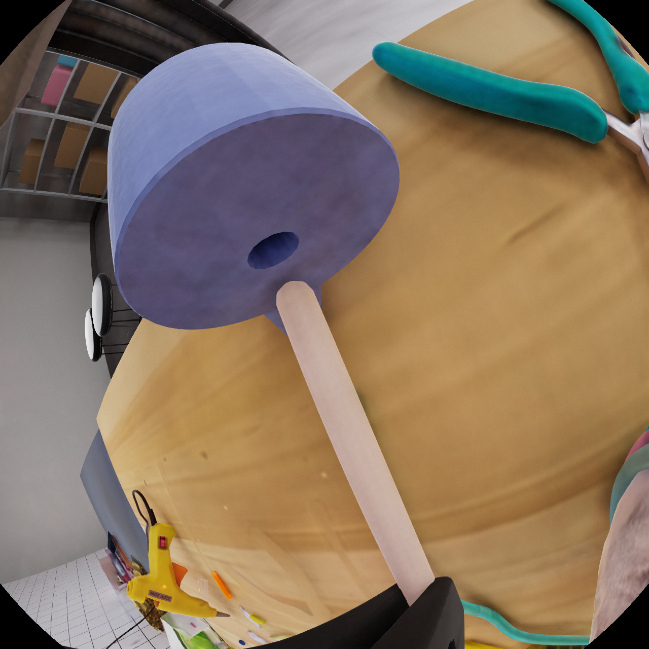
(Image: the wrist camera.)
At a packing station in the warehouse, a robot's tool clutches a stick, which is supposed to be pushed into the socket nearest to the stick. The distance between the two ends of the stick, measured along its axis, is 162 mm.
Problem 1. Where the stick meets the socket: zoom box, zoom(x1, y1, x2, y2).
zoom(210, 200, 420, 410)
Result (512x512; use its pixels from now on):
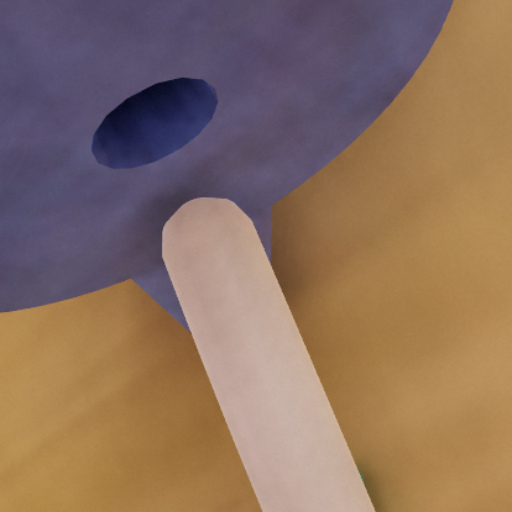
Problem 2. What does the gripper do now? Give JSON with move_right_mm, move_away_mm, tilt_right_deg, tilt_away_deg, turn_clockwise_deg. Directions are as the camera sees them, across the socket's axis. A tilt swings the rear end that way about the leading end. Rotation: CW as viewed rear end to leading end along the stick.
{"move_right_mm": 0.4, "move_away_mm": -9.2, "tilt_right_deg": 6, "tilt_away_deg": -1, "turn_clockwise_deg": 0}
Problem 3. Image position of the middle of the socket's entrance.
[155, 125]
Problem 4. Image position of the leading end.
[193, 206]
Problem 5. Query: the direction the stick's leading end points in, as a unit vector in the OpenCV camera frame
[-0.39, -0.89, 0.23]
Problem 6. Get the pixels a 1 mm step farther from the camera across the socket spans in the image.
7.3
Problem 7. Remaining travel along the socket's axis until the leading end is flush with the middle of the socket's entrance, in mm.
3 mm
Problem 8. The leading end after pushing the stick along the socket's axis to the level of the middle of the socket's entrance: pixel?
[178, 178]
